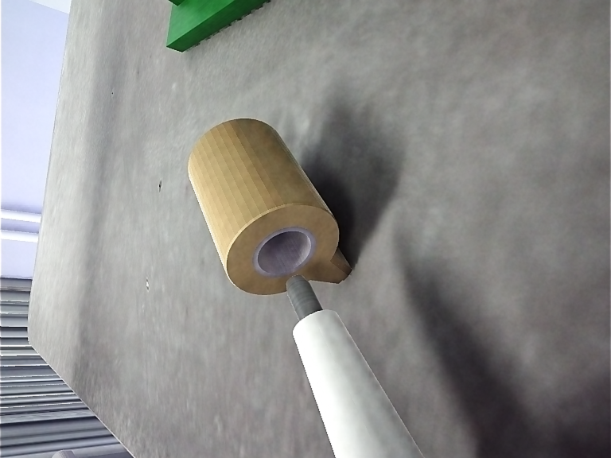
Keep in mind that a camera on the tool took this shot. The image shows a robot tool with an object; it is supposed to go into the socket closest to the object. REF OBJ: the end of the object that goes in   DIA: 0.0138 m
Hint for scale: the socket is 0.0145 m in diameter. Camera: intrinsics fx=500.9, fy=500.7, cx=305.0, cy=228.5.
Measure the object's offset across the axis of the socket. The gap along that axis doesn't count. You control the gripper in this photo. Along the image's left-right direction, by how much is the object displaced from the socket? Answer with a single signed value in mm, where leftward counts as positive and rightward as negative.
+0.9 mm
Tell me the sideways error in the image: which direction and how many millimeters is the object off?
Left, 0.9 mm
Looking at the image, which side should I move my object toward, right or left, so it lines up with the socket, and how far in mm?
Right, 0.9 mm
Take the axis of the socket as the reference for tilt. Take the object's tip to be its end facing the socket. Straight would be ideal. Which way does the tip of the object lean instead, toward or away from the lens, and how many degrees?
Toward the lens, 5.6°
